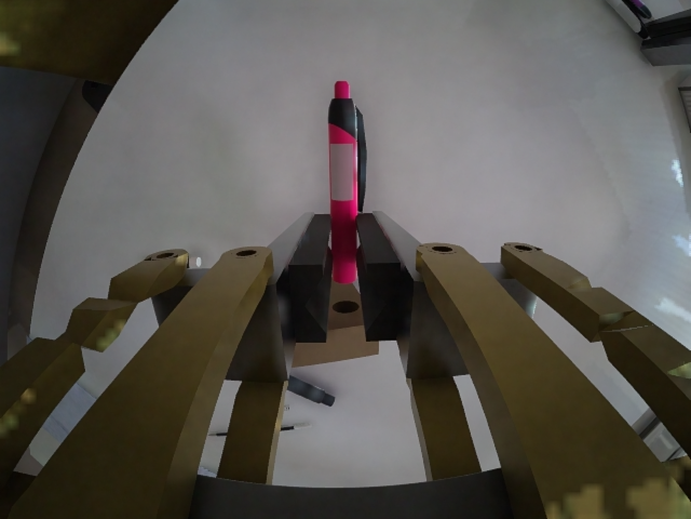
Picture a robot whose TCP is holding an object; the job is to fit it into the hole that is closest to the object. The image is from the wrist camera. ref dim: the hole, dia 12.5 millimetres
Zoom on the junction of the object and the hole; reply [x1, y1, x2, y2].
[260, 160, 450, 350]
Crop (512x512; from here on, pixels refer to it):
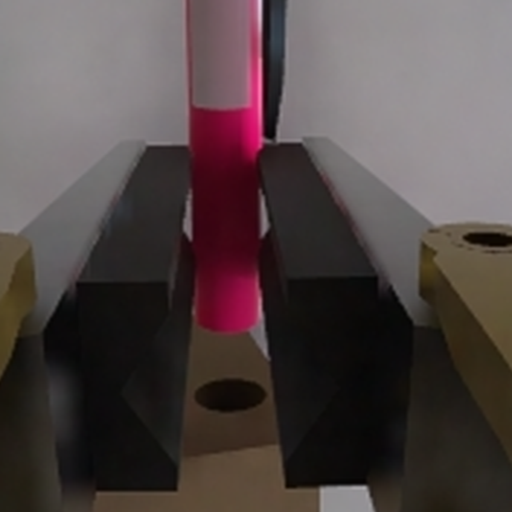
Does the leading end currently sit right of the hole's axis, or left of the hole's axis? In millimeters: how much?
0.0 mm
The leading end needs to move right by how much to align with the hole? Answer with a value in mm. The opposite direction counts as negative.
0.0
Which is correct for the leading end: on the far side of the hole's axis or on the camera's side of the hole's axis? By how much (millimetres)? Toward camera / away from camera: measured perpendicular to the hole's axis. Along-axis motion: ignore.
far side, 1.5 mm
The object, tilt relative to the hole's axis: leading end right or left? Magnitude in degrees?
left, 1 degree
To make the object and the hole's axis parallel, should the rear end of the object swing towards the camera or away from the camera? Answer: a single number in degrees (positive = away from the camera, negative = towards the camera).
+6
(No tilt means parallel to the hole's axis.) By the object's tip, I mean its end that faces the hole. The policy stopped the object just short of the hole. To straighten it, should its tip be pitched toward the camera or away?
Its tip should be pitched toward the camera.
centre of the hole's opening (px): [230, 394]
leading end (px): [227, 316]
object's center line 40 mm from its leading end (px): [223, 80]
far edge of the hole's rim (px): [229, 378]
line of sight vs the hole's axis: 63 degrees
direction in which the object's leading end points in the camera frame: [0.01, 0.90, 0.43]
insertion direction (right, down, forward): [0.03, 0.95, 0.32]
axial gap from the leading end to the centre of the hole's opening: 13.9 mm
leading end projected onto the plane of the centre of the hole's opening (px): [230, 390]
